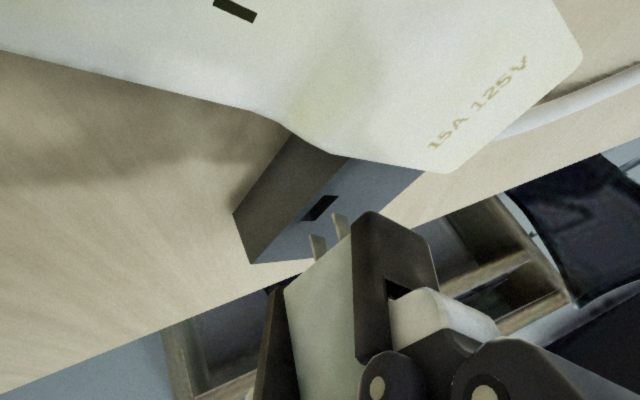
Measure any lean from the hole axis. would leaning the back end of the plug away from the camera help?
yes
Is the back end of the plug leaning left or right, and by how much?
Left, 10°
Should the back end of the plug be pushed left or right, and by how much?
Right, 10°
